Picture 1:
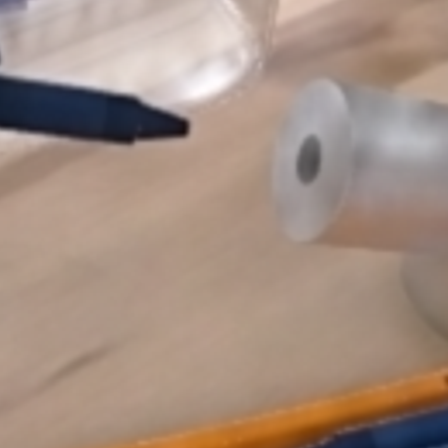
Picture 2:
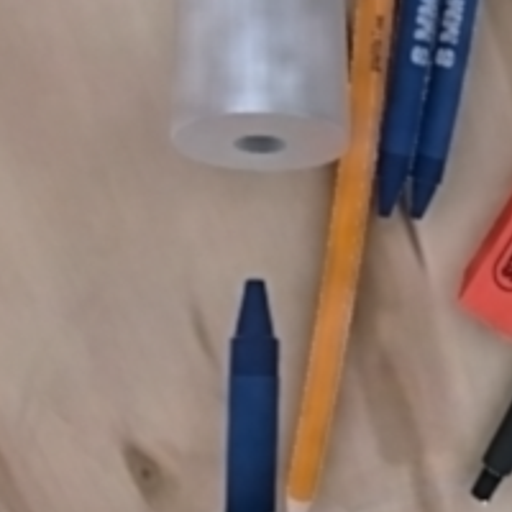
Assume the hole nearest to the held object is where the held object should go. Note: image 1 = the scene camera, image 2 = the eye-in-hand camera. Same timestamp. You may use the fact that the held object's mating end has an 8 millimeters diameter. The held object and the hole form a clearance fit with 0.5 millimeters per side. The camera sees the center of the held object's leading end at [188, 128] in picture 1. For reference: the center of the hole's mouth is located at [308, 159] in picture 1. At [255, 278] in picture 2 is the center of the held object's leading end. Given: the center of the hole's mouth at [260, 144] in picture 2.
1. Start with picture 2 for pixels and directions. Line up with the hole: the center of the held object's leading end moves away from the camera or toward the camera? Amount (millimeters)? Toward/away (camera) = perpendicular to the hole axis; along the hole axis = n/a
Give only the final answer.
2.0 mm away
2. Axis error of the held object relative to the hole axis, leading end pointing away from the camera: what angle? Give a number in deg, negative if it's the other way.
0
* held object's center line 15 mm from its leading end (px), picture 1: [98, 115]
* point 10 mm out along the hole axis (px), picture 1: [256, 151]
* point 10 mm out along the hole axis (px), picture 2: [259, 203]
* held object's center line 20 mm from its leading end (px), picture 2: [253, 408]
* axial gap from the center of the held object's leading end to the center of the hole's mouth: 22.7 mm
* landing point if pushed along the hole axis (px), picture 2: [257, 140]
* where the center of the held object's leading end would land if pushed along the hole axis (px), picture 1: [311, 148]
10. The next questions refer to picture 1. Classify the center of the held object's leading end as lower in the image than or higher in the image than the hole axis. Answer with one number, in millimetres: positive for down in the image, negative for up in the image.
-2.0
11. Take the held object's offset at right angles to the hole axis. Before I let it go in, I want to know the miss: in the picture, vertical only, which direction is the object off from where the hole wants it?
Up
